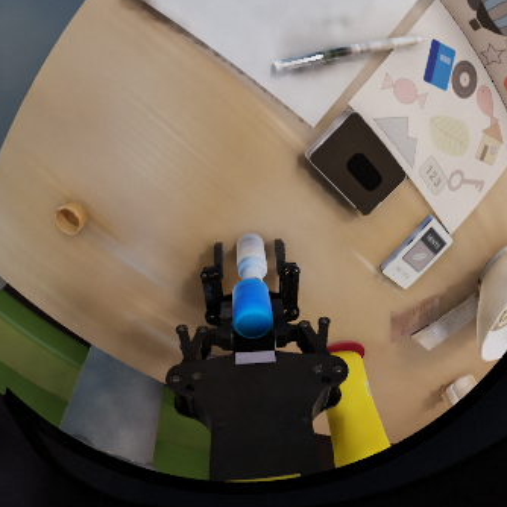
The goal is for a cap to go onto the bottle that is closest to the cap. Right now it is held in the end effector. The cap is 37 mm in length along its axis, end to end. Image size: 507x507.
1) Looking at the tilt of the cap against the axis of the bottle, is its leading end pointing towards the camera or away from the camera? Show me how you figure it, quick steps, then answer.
If it were straight, the cap would be seen about 43° from end-on
It's seen about 34° from end-on
Its back end leans 43 - 34 = 9° towards the camera, so its leading end points away from the camera
=> Away
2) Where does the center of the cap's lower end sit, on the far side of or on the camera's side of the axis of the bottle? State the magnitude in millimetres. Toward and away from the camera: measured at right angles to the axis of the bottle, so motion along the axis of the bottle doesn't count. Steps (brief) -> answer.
Leading end at x=250, y=292, bottle at x=253, y=282
Gap along the axis ≈ 29.6 mm
Pushed straight on, it lands at x=248, y=268
Its miss has a component of 14.8 px towards the camera
Scale that way ≈ 0.93 px/mm
Offset = 14.8 / 0.93 = 15.9 mm
=> 15.9 mm to the camera's side
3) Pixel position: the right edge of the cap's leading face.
x=268, y=291
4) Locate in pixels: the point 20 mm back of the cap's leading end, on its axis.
x=251, y=309
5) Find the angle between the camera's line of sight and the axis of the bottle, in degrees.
41
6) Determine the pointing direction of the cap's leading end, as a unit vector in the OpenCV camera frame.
[-0.02, -0.21, 0.98]
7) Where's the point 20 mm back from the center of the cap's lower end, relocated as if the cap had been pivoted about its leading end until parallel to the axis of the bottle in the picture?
x=251, y=312
